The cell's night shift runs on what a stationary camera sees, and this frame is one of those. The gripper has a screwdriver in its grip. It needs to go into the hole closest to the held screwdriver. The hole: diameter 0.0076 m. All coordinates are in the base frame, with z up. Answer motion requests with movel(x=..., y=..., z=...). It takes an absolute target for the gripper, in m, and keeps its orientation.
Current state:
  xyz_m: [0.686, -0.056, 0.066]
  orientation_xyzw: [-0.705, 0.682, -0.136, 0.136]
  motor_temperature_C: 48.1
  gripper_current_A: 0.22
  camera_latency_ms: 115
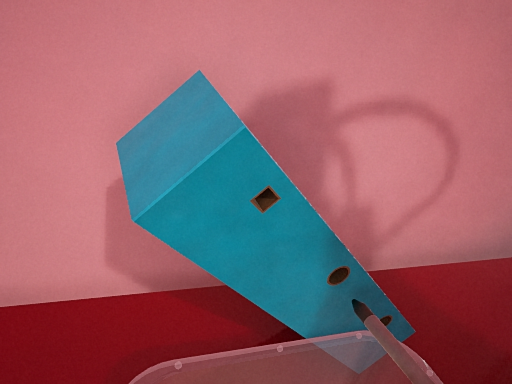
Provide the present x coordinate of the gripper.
0.686 m
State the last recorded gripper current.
0.22 A
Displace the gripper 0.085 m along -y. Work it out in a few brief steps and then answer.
Now at [0.686, -0.056, 0.066]
Move by [0.000, -0.085, 0.000]
x: 0.686 + 0.000 = 0.686
y: -0.056 - 0.085 = -0.141
z: 0.066 + 0.000 = 0.066
Final answer: movel(x=0.686, y=-0.141, z=0.066)
